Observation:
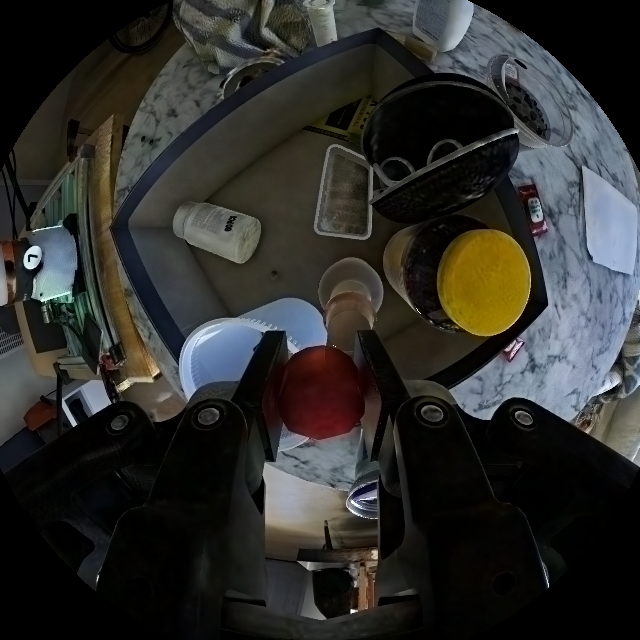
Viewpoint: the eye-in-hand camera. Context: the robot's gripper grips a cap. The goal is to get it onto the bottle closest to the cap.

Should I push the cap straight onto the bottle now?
Not yet. Tilt the cap's tail end 9° left and 4° closer to the camera, pivoting on its leading end. Shift the cap 7.1 mm right and 7.5 mm closer to the camera. Then slide it straight on.
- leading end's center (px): [320, 379]
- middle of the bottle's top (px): [349, 331]
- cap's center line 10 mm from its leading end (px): [320, 400]
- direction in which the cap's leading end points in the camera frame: [-0.01, -0.37, 0.93]
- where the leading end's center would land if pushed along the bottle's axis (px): [329, 345]
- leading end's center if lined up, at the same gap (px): [346, 362]
